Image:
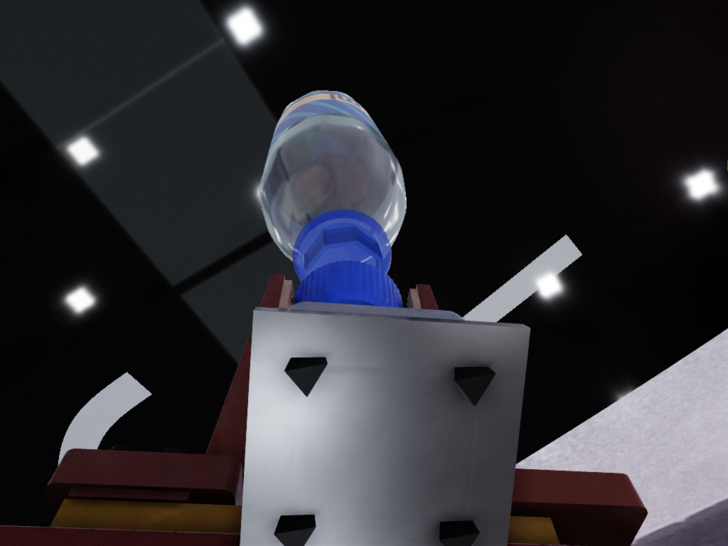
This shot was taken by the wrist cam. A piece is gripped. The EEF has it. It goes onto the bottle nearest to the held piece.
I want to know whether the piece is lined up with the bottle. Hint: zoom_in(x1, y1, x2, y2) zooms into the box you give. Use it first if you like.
zoom_in(270, 200, 440, 370)
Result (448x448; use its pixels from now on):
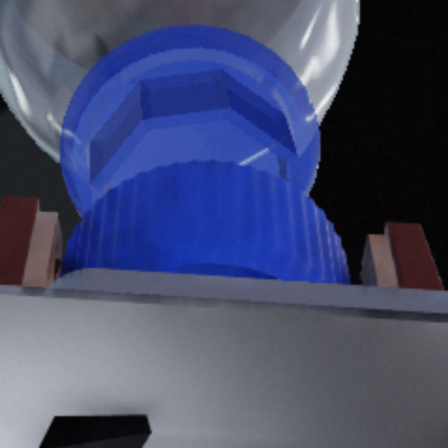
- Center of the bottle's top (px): [199, 208]

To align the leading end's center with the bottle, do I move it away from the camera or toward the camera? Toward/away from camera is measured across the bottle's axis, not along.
Toward

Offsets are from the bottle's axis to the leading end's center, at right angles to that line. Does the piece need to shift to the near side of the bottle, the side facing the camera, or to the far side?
near
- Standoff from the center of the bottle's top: 12.0 mm

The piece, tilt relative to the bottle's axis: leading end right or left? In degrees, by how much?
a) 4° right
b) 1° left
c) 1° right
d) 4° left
a

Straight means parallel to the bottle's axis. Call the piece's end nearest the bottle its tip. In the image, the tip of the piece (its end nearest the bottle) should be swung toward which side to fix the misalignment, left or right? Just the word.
left

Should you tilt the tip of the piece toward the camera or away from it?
away
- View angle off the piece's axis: 35°
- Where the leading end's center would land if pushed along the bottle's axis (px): [197, 232]
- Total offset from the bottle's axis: 3.0 mm
